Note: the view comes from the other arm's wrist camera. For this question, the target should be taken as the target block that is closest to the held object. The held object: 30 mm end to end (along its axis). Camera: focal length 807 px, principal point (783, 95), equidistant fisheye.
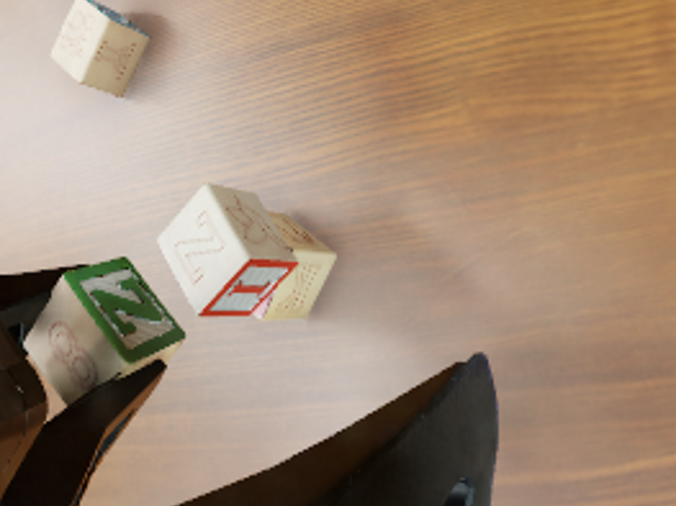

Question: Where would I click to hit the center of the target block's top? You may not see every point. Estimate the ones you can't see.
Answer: (199, 249)

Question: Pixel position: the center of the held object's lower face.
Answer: (133, 327)

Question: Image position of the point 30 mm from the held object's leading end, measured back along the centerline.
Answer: (71, 353)

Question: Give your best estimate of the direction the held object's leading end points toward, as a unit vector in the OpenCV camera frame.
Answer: [-0.13, 0.01, 0.99]

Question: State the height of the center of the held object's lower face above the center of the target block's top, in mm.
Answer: 23.4 mm

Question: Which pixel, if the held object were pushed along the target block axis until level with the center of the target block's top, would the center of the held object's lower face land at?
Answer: (182, 326)

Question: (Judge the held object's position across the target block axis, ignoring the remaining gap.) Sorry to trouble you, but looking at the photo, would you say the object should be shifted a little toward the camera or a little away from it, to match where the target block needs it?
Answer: toward

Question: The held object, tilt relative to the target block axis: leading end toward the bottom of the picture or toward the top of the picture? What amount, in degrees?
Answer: Up, 12°

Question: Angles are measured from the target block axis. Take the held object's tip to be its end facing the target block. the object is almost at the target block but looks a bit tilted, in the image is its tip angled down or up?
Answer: its tip is angled up.

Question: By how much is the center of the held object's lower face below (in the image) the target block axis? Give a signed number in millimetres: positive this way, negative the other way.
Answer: 24.0

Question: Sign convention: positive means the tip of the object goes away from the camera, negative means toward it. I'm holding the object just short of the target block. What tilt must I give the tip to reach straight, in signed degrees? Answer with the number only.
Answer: -7

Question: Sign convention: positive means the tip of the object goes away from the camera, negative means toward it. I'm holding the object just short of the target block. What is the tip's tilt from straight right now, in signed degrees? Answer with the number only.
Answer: 7

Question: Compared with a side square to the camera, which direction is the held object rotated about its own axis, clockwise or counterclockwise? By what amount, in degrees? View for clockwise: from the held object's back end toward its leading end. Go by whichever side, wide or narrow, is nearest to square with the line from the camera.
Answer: Counterclockwise, 22°
